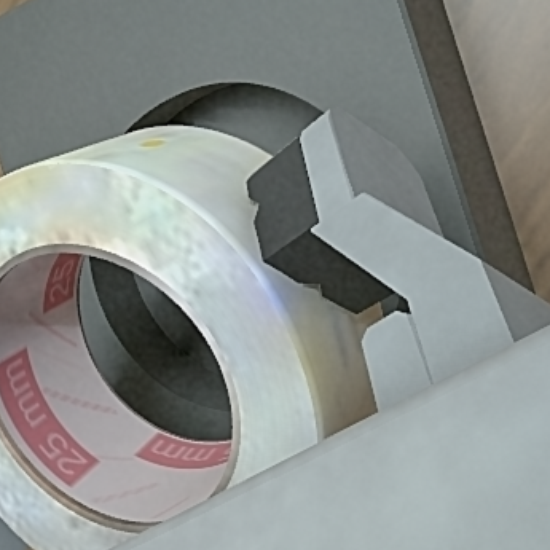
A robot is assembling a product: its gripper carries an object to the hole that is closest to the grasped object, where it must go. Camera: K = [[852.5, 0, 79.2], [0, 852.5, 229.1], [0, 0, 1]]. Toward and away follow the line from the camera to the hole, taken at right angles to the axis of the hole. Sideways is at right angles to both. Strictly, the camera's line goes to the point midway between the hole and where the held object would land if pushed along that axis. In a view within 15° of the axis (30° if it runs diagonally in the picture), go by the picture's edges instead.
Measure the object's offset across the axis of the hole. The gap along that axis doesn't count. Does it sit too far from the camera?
No.

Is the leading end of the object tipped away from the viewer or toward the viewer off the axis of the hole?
toward

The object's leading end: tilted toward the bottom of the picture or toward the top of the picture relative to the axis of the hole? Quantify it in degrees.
4° up

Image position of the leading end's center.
(183, 323)

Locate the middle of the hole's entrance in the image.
(225, 253)

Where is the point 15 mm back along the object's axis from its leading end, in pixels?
(137, 356)

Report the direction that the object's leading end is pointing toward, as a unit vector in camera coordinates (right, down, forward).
[0.57, -0.26, 0.78]

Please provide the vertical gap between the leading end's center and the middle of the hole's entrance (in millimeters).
36

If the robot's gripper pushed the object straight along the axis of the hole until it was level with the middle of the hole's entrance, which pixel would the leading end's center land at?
(262, 277)
